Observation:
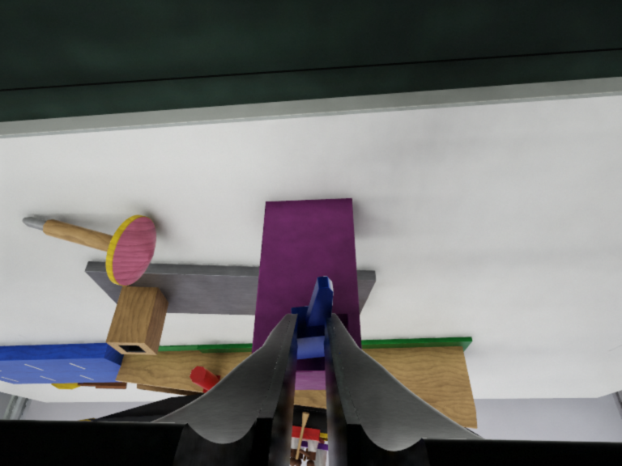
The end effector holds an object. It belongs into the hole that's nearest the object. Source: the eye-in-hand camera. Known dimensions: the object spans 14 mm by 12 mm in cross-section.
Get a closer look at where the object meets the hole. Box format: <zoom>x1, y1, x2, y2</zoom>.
<zoom>270, 280, 390, 400</zoom>
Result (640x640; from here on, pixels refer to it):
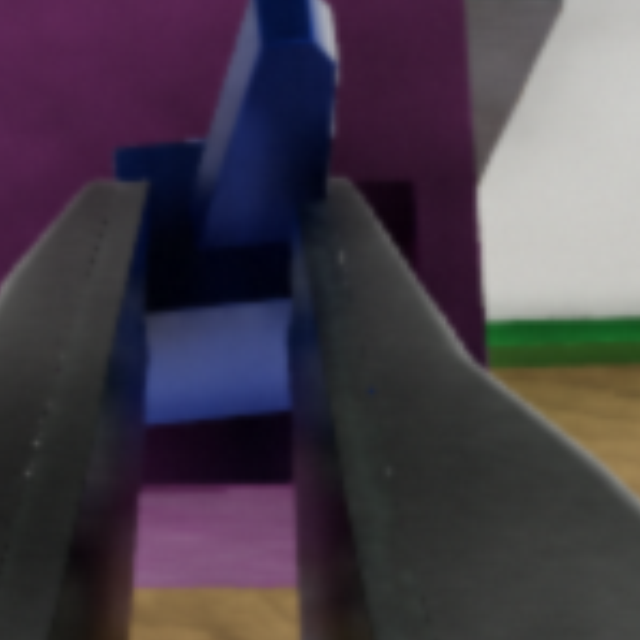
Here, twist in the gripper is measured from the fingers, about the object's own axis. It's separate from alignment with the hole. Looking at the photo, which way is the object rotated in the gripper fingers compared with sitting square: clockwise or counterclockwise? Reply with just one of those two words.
counterclockwise
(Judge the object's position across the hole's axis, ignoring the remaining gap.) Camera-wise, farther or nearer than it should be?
Nearer
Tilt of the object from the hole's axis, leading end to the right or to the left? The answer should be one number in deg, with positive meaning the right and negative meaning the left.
-4
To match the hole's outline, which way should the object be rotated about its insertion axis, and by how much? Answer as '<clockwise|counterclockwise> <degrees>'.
clockwise 6
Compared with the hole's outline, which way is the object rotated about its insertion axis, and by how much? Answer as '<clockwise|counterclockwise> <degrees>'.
counterclockwise 6
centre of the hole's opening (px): (318, 267)
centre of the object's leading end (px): (225, 340)
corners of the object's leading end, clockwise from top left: (132, 275), (303, 258), (322, 407), (143, 426)
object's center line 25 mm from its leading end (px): (220, 229)
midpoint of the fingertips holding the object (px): (223, 131)
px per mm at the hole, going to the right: 12.3
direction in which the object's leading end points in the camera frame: [0.02, 0.55, 0.83]
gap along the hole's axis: 0.7 mm
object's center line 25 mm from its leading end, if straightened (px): (198, 234)
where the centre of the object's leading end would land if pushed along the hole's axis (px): (226, 343)
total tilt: 4°
